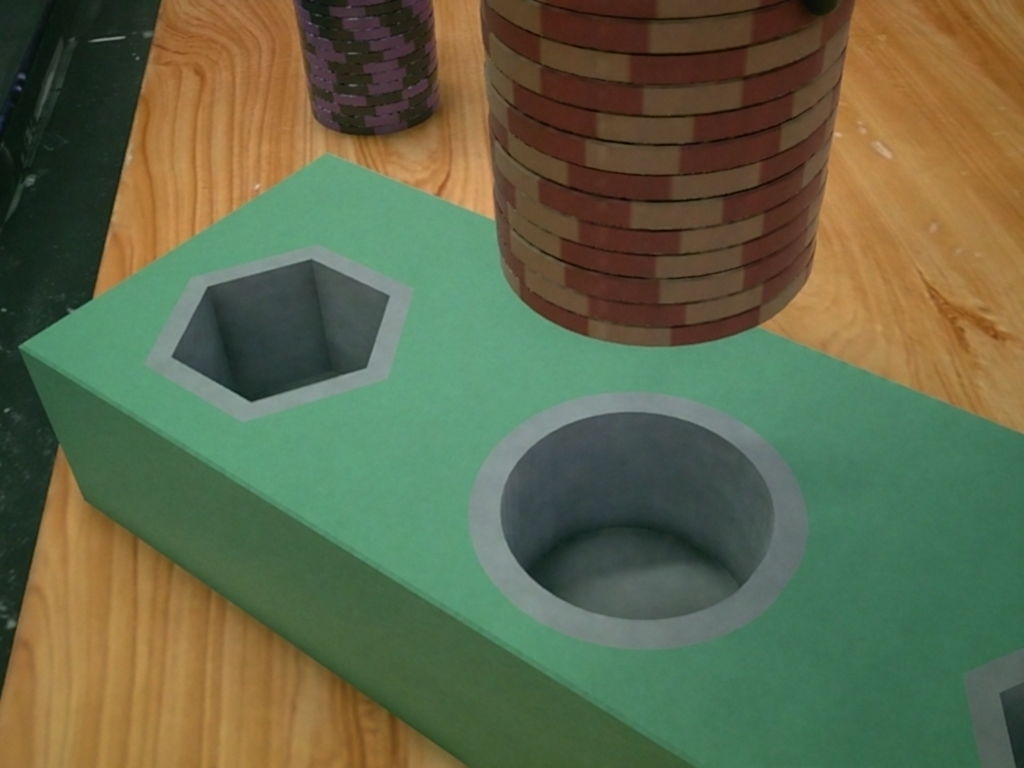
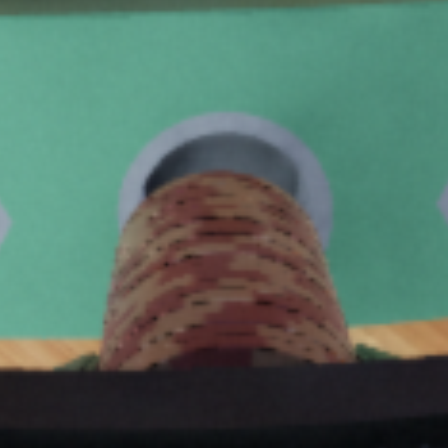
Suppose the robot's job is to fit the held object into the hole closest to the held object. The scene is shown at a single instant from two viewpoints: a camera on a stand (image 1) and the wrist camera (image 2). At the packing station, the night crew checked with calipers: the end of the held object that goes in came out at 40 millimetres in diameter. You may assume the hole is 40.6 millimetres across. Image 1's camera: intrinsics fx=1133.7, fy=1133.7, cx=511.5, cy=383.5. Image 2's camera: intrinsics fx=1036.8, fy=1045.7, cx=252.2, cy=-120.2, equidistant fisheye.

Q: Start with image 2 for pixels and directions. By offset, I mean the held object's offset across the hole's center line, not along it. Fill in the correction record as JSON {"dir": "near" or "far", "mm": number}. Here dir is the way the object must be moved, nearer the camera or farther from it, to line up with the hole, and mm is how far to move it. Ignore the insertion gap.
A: {"dir": "far", "mm": 6}
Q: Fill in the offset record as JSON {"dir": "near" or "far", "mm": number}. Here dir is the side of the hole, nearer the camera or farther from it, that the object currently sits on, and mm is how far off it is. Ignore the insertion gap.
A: {"dir": "near", "mm": 6}
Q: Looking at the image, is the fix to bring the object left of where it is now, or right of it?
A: The fix is to bring it right.
